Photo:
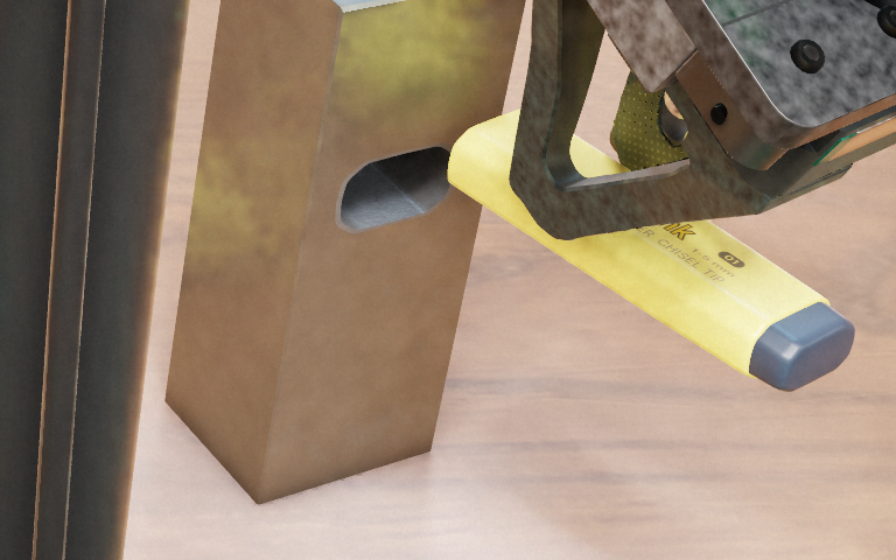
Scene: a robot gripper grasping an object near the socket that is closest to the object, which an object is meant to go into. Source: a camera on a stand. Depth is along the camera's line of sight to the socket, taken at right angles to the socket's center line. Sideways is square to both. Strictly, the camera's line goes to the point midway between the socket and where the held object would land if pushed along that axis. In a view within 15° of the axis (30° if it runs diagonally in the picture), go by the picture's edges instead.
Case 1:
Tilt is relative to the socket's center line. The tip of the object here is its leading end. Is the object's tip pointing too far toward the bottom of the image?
Yes

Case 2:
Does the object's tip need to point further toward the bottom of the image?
No

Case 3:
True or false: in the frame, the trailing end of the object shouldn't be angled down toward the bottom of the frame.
False

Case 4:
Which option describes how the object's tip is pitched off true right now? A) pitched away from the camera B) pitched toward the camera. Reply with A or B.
B

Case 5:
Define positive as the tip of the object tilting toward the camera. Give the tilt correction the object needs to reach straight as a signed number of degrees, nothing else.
-4.0

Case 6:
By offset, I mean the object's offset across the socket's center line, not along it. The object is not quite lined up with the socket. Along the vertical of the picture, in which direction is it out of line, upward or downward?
Upward

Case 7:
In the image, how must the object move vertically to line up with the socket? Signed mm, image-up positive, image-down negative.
-18.2 mm

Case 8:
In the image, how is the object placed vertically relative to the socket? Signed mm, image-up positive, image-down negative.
+18.2 mm
